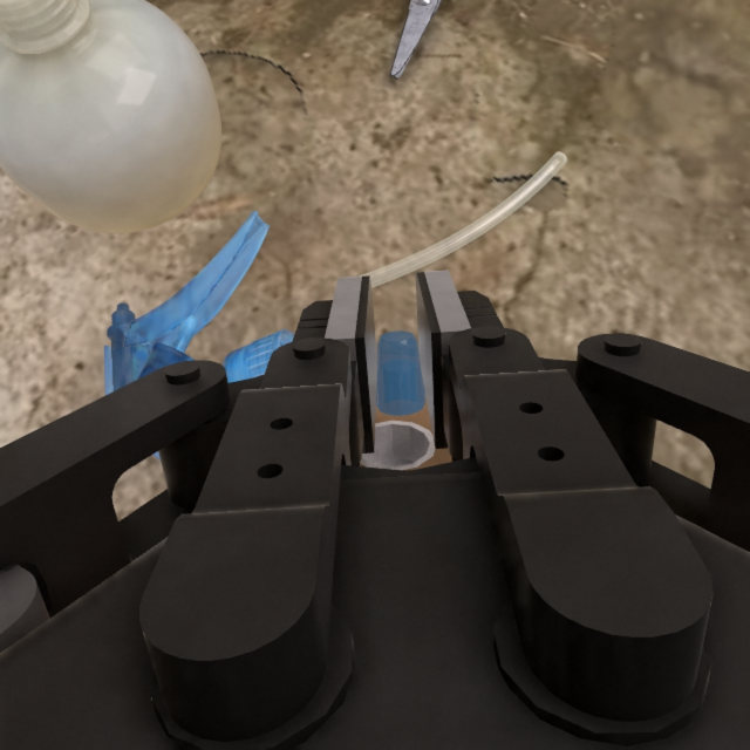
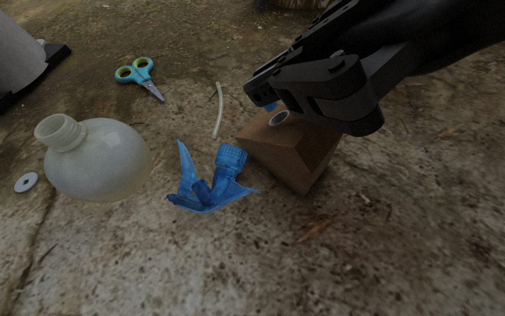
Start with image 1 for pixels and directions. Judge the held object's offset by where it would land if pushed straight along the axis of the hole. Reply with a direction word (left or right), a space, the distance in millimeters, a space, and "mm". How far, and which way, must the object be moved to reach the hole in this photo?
left 2.3 mm
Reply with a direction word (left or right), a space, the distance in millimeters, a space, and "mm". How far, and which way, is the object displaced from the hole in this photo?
right 2.3 mm
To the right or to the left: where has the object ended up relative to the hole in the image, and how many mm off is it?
To the right, 2.3 mm
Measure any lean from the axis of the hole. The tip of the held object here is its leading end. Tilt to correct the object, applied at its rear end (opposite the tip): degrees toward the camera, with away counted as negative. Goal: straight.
8°
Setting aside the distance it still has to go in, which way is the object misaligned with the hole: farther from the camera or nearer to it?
Farther
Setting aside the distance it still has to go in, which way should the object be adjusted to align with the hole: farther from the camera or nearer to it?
Nearer
